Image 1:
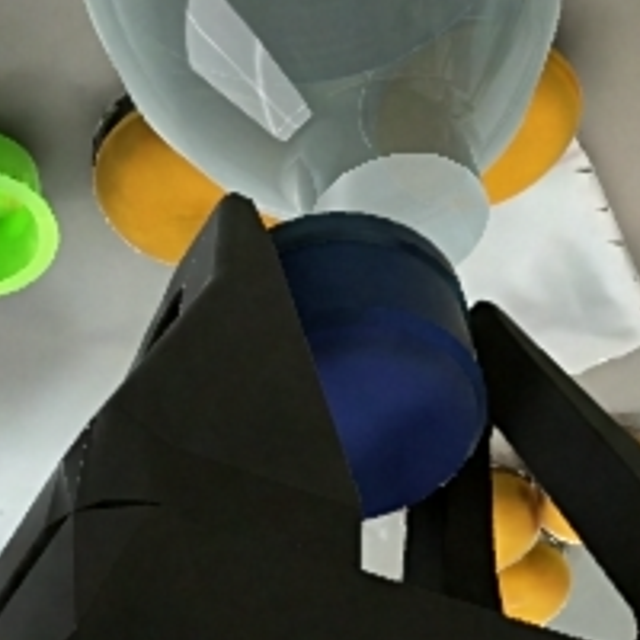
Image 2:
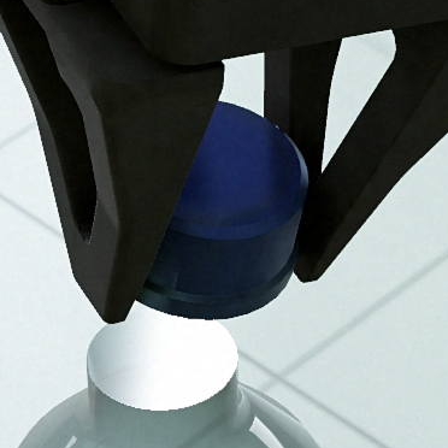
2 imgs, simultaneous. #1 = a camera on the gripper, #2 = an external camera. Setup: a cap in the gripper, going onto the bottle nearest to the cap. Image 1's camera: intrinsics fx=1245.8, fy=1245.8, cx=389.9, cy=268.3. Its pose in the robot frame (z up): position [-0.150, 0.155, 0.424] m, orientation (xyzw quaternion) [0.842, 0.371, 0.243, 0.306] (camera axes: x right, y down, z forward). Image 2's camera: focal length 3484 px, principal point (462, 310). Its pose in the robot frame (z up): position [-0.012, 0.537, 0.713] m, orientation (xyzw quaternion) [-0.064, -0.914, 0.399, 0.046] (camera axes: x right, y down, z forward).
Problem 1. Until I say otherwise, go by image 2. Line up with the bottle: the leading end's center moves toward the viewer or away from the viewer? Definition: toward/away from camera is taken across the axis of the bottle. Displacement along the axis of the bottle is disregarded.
Toward

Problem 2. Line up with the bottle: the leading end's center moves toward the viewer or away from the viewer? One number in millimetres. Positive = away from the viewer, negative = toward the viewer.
-10.5
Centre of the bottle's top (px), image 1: (398, 225)
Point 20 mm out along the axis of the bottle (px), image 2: (159, 271)

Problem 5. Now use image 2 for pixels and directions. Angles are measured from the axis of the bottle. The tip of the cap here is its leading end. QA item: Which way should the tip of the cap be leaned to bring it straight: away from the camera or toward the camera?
The tip should be leaned 4.1° toward the camera.

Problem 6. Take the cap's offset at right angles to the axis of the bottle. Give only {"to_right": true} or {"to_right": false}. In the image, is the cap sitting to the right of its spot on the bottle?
{"to_right": true}

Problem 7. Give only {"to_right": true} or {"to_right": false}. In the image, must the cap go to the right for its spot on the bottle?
{"to_right": false}
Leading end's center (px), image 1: (332, 327)
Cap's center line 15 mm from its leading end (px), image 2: (207, 182)

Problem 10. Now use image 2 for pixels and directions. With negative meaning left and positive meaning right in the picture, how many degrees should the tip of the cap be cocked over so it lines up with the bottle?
9.9°

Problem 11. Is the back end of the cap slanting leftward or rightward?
It slants rightward.
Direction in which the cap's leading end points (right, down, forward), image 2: [-0.21, 0.68, 0.70]
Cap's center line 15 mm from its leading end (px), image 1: (345, 402)
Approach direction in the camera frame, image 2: [-0.03, 0.73, 0.68]
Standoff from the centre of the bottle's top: 16.6 mm
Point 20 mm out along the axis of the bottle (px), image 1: (428, 329)
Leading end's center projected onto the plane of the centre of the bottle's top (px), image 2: (195, 315)
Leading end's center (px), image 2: (193, 244)
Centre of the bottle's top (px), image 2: (162, 357)
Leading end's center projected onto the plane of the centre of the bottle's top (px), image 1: (314, 240)

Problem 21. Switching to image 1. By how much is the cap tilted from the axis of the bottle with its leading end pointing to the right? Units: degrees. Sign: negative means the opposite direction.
+0.5
